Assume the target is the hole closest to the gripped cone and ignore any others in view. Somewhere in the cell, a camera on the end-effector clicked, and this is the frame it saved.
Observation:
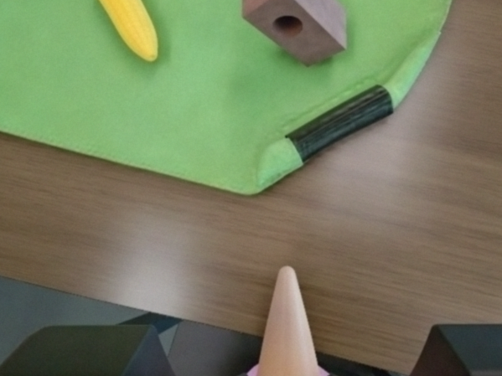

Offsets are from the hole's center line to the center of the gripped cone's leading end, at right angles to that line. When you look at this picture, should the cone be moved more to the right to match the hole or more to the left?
left
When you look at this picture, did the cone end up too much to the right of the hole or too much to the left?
right
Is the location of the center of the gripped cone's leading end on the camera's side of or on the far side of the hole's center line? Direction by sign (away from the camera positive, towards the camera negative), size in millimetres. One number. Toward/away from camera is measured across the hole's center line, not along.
-0.6
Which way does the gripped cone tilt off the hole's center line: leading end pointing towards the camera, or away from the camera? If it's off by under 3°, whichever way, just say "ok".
towards
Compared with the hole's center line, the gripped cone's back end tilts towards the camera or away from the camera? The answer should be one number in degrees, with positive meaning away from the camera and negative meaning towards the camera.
23
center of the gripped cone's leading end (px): (286, 266)
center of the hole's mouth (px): (287, 27)
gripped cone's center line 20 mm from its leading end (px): (287, 314)
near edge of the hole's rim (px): (287, 15)
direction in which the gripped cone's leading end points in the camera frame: [-0.02, -0.95, -0.31]
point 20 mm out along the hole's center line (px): (286, 74)
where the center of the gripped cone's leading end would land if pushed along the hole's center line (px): (288, 26)
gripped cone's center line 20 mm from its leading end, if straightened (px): (286, 321)
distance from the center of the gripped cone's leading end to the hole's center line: 0.9 mm
